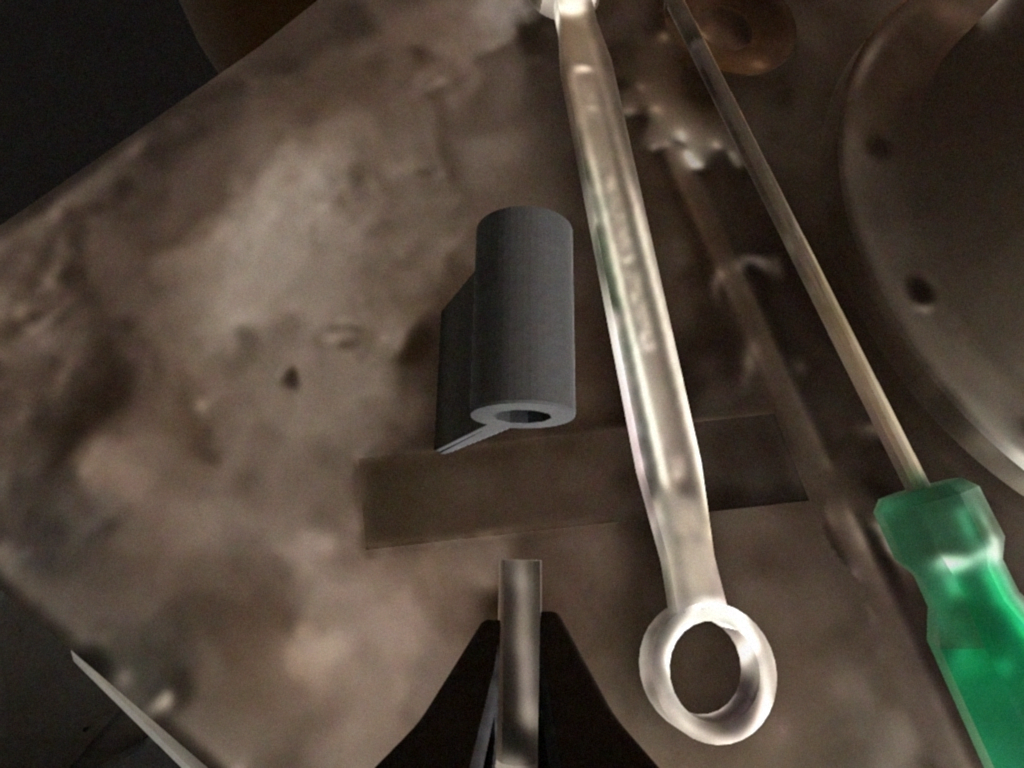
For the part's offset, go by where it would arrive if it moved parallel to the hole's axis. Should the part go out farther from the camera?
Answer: No
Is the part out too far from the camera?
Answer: Yes
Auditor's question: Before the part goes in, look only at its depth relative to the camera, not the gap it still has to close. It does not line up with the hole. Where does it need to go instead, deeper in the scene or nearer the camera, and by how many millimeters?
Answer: Nearer the camera, 1.7 mm
